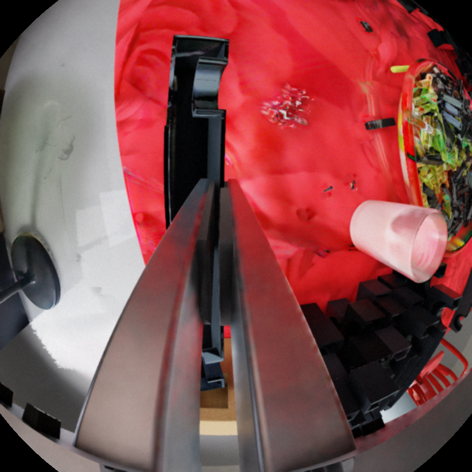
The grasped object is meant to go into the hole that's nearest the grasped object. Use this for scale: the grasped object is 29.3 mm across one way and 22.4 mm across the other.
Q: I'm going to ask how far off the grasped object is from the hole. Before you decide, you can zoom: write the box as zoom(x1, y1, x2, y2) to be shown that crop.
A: zoom(160, 340, 260, 440)
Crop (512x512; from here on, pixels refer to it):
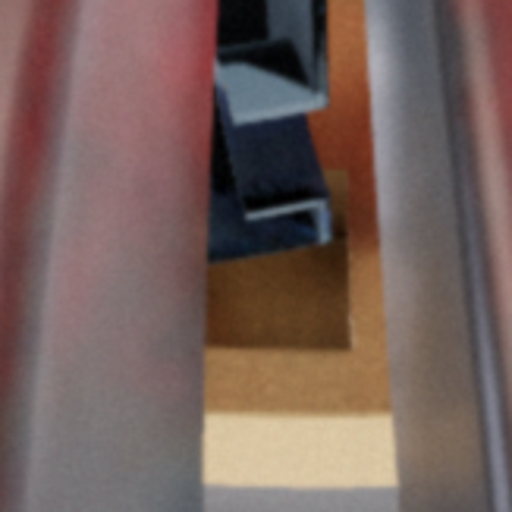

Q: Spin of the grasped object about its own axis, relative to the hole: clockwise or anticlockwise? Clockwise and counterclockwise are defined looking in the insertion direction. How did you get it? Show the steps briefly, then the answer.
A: Across its leading end, its midline runs from (156, 189) to (305, 164)
Matched to the hole, that would run from (155, 173) to (307, 179)
So it's rolled about 15° anticlockwise
Answer: Anticlockwise

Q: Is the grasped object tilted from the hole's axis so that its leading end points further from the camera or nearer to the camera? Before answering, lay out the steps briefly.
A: Leading end at (231, 177)
20 mm back along its center line: (220, 101)
If it were straight, that would be at (220, 92)
The difference has a component of 8.1 px nearer to the camera
At about 5.25 px/mm, that's 8.1 / 5.25 = 1.5 mm
Its back end leans asin(1.5 / 20) = 4° that way, so its leading end points further from the camera
Answer: Further

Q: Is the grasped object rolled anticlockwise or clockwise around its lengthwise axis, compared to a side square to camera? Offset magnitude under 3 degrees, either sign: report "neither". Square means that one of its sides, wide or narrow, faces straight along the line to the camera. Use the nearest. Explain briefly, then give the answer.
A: Across its leading end, its midline runs from (156, 189) to (305, 164)
Square to the camera, that would run from (155, 183) to (306, 169)
So it's rolled about 5° anticlockwise
Answer: Anticlockwise

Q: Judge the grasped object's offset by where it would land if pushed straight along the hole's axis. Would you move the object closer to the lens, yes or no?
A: Yes

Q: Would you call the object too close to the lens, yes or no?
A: No
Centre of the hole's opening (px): (255, 254)
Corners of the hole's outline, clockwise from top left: (172, 165), (347, 169), (353, 350), (149, 343)
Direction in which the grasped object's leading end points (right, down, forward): [-0.03, 0.95, 0.31]
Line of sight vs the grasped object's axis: 33 degrees
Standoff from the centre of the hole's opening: 12.0 mm
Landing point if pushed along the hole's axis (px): (236, 220)
